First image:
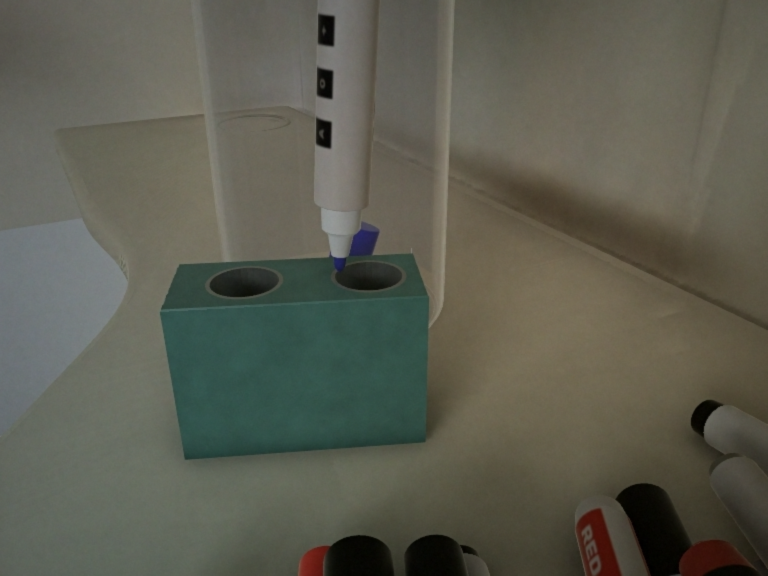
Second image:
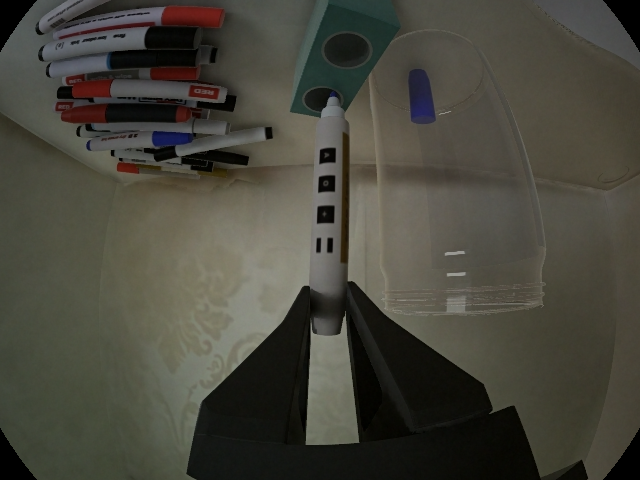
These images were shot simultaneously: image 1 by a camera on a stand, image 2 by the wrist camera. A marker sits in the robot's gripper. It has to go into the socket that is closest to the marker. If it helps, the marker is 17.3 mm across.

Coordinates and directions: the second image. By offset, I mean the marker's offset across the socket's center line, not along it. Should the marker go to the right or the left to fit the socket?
It should go to the left.
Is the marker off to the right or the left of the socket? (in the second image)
It's off to the right.
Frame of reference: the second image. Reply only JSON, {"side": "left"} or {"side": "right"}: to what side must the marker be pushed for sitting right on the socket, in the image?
{"side": "left"}
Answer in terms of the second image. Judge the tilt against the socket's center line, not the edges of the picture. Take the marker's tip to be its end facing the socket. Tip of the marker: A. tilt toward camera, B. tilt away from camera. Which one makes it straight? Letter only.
B
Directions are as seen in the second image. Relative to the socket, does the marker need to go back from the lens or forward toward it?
Back from the lens, 7.8 mm.
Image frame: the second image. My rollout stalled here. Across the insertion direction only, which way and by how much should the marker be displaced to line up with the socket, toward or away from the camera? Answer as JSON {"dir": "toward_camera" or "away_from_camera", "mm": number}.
{"dir": "away_from_camera", "mm": 7.8}
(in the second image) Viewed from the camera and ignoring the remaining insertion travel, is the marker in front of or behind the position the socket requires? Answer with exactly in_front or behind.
in_front
